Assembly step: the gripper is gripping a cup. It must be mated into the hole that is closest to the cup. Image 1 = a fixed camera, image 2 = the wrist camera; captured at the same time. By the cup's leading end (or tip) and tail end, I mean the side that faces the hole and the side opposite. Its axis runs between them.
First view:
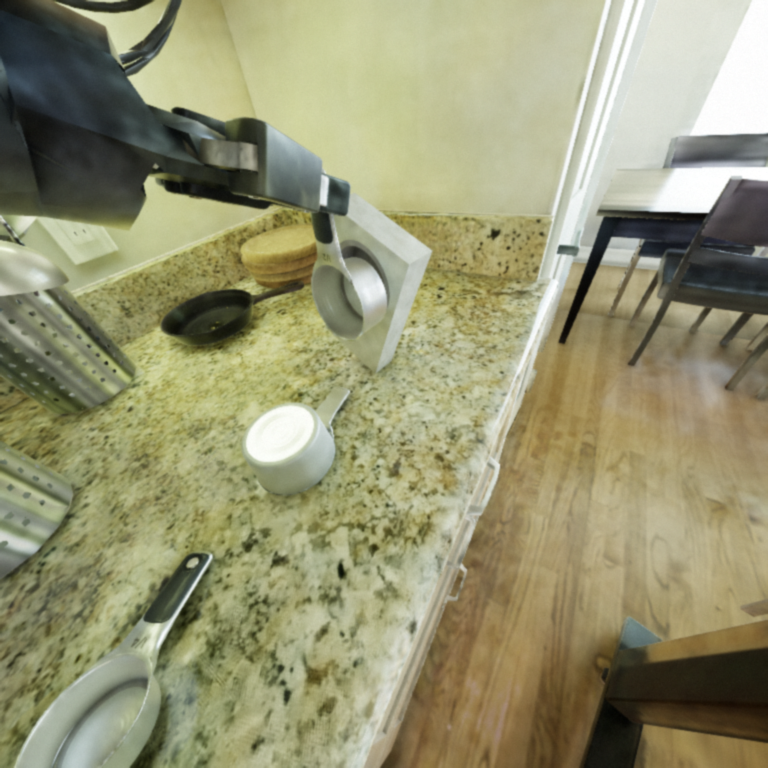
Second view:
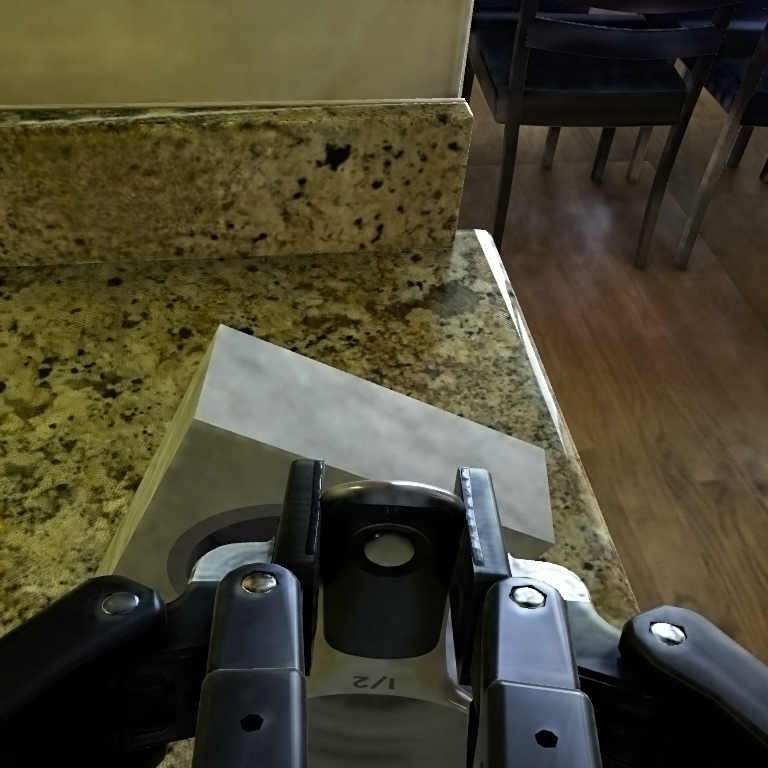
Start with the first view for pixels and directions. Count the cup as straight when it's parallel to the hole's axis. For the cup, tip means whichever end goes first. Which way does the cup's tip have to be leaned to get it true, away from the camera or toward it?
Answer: Toward

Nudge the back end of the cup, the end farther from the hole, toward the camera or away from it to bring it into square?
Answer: Away from it

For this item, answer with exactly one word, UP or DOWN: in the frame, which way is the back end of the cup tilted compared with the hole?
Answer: UP

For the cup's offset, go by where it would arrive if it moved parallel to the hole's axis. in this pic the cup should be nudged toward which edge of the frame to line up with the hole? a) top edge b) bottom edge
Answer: a

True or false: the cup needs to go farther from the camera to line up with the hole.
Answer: True

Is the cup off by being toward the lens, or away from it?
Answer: Toward the lens, 18.5 mm.
